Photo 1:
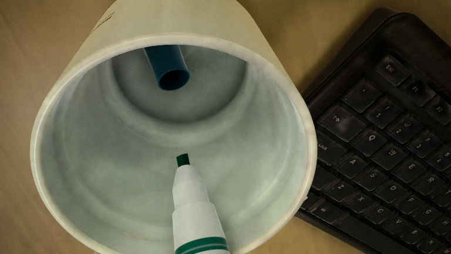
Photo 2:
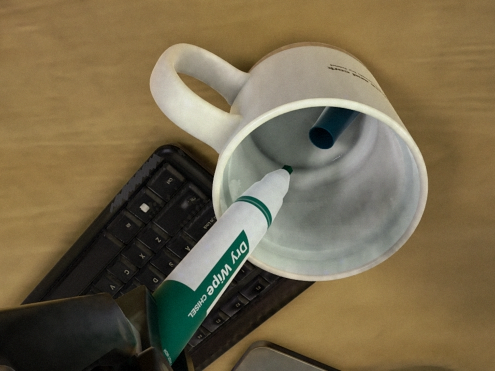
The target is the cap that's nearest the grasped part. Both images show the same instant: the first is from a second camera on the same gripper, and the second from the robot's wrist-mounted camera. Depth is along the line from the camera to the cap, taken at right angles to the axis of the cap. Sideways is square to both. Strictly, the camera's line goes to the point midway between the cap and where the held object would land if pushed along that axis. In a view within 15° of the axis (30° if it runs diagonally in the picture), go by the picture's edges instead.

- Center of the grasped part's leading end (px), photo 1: (182,153)
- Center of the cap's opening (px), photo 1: (173,80)
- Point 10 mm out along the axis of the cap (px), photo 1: (180,97)
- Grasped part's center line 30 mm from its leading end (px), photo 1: (197,225)
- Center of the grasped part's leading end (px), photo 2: (288,166)
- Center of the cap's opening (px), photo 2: (321,138)
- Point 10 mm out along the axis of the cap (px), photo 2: (312,149)
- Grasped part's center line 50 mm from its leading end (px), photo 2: (236,231)
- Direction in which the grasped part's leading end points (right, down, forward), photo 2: [0.47, -0.54, 0.70]
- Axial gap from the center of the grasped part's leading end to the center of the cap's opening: 35 mm
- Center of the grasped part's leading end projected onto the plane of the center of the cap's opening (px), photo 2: (319,126)
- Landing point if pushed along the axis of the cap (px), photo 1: (158,85)

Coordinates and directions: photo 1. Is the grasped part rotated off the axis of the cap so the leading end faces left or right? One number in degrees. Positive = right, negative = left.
+7

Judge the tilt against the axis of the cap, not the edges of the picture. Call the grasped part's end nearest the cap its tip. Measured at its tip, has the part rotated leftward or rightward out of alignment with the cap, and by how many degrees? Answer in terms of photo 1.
Rightward, 7°

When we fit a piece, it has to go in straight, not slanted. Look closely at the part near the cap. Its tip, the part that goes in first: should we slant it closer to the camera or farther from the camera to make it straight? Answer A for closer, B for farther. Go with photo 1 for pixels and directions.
A

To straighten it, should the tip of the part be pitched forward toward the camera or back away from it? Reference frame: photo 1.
The tip should be pitched forward toward the camera.
